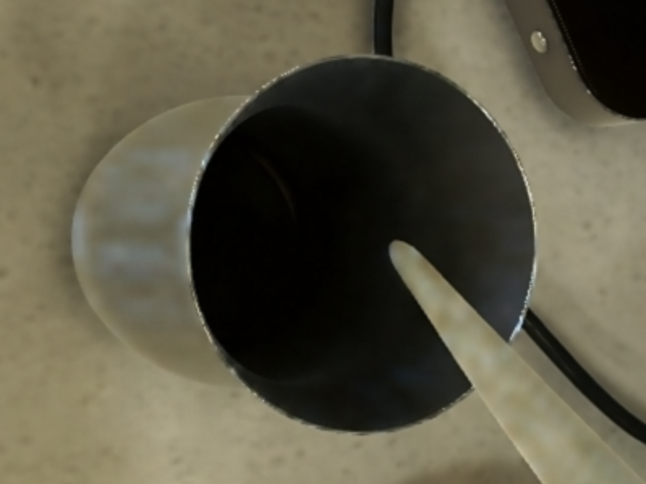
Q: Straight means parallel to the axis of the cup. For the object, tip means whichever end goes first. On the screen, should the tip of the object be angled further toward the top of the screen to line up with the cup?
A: No

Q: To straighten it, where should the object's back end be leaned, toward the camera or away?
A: It should be leaned away from the camera.
